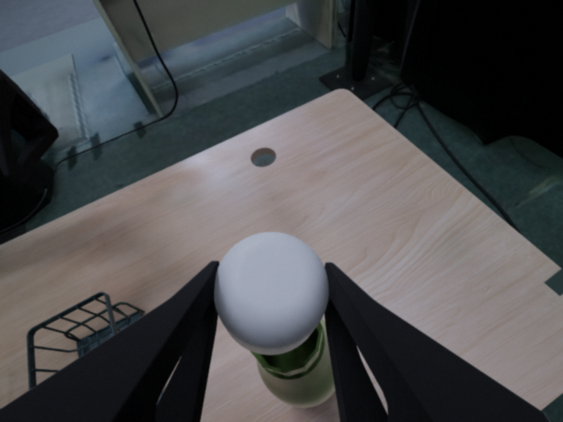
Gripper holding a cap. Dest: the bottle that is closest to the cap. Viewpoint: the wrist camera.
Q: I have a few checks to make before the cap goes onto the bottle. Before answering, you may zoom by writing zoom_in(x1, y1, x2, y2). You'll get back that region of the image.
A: zoom_in(210, 240, 390, 420)
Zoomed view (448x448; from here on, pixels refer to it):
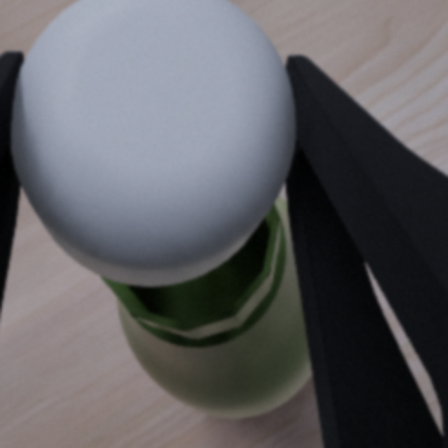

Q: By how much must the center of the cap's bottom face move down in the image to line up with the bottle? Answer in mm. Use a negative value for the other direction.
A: 7.4

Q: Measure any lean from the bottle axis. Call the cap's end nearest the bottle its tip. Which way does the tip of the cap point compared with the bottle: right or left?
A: Left

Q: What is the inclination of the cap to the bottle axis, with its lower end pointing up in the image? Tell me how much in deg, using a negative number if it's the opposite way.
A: 1
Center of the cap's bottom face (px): (152, 148)
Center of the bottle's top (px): (183, 223)
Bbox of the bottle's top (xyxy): [90, 128, 277, 330]
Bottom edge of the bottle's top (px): (184, 331)
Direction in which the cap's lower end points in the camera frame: [-0.06, 0.52, 0.85]
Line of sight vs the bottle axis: 12°
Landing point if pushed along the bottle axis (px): (171, 184)
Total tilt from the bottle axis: 10°
